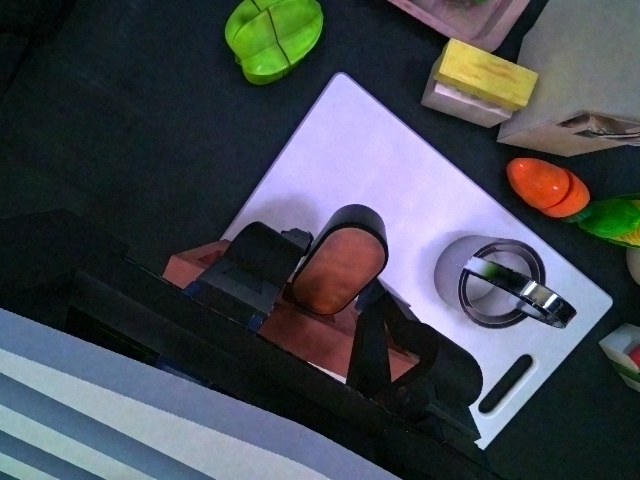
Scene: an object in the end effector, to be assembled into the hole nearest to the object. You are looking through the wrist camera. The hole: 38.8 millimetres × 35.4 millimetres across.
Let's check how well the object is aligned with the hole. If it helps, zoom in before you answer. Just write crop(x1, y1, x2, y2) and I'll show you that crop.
crop(200, 180, 410, 390)
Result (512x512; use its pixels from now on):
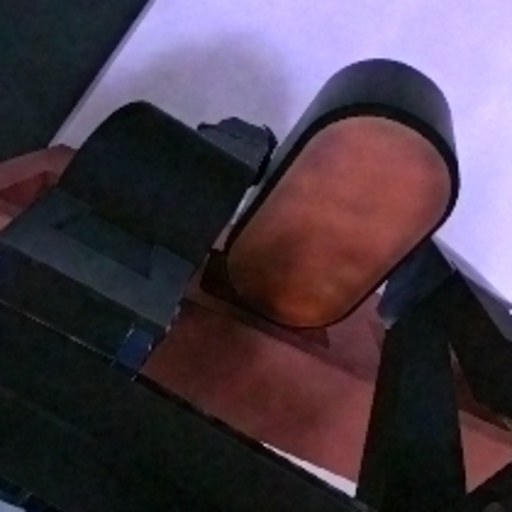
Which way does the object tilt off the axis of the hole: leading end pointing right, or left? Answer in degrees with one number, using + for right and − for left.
-10
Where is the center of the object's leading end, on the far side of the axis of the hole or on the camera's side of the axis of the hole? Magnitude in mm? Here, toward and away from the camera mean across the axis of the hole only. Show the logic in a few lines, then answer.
Leading end at [271, 275], hole at [265, 293]
Gap along the axis ≈ 6.7 mm
Pushed straight in, it lands at [261, 295]
Its miss has a component of 3.7 px towards the camera
Scale that way ≈ 1.25 px/mm
Offset = 3.7 / 1.25 = 3.0 mm
Answer: 3.0 mm to the camera's side
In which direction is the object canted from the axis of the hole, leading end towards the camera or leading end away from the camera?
away
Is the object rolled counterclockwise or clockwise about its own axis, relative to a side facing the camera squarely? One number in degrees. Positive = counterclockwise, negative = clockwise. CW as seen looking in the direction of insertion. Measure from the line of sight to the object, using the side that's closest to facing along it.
14
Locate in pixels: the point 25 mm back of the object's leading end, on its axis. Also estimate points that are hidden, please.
[318, 219]
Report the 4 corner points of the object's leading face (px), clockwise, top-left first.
[263, 227], [304, 253], [281, 332], [231, 301]
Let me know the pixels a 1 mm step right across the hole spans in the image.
3.4
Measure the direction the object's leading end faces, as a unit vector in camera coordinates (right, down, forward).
[-0.51, 0.71, 0.48]
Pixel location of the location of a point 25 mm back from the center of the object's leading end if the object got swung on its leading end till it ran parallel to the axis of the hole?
[311, 198]
